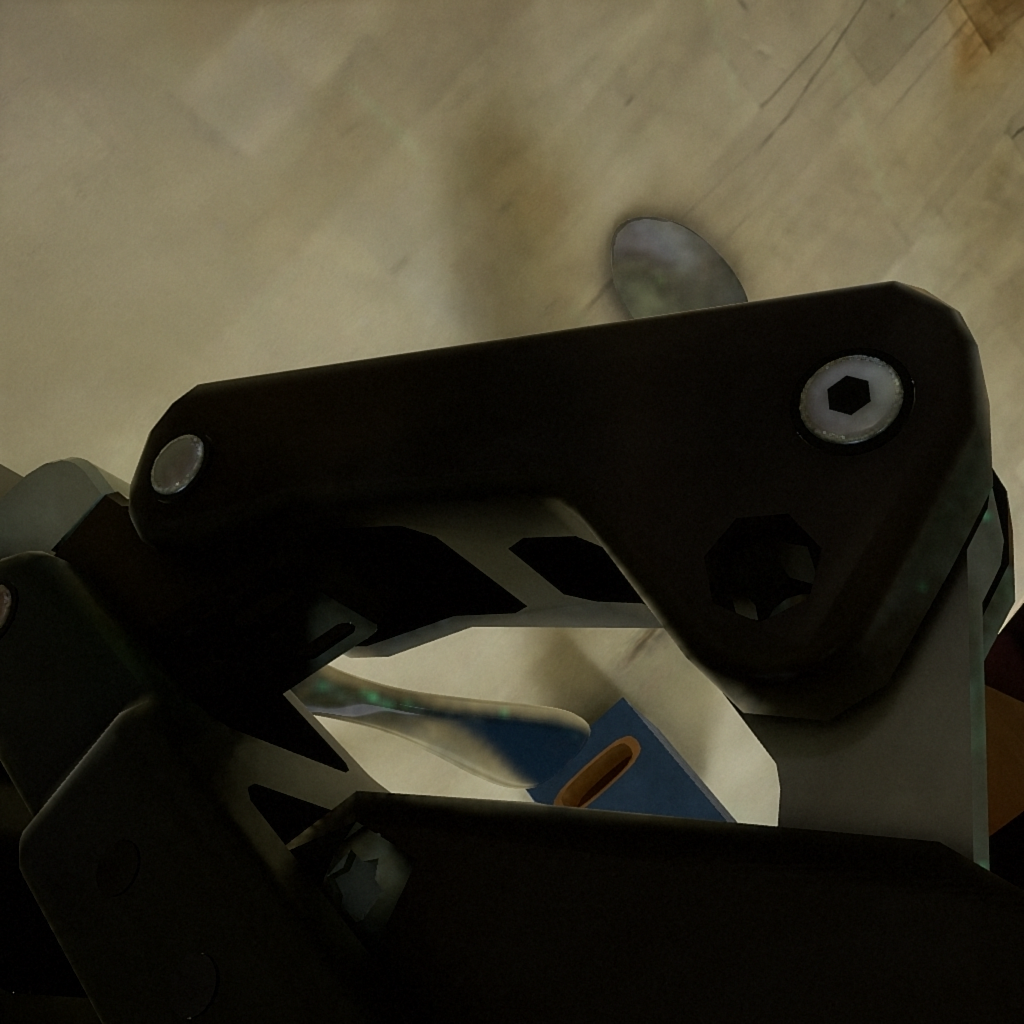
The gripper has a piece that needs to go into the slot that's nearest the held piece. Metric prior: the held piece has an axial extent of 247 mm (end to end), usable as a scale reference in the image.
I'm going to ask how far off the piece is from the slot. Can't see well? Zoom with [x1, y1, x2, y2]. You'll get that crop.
[390, 550, 790, 950]
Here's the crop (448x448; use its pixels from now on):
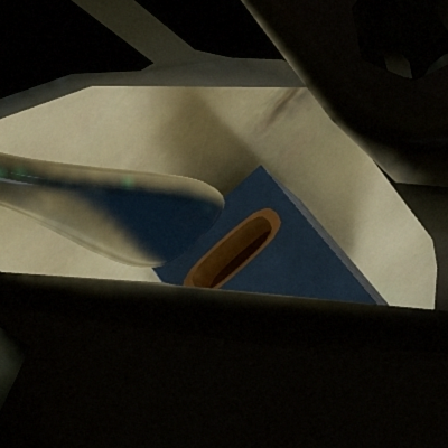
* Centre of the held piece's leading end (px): [197, 231]
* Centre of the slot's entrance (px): [231, 253]
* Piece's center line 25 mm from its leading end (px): [151, 220]
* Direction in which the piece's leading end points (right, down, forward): [0.42, 0.29, 0.86]
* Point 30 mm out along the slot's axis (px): [189, 225]
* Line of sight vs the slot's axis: 23°
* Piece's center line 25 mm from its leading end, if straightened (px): [154, 202]

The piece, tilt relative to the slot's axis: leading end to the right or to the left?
Right

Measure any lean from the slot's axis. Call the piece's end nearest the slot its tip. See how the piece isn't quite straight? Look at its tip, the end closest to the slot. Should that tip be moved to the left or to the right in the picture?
Left

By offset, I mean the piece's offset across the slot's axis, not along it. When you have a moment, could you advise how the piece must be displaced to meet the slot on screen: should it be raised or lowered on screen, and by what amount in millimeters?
Raised, 5 mm

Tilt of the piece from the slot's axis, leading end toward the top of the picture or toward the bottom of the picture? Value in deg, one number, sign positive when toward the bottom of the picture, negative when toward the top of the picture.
-8
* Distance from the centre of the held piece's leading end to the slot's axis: 8 mm
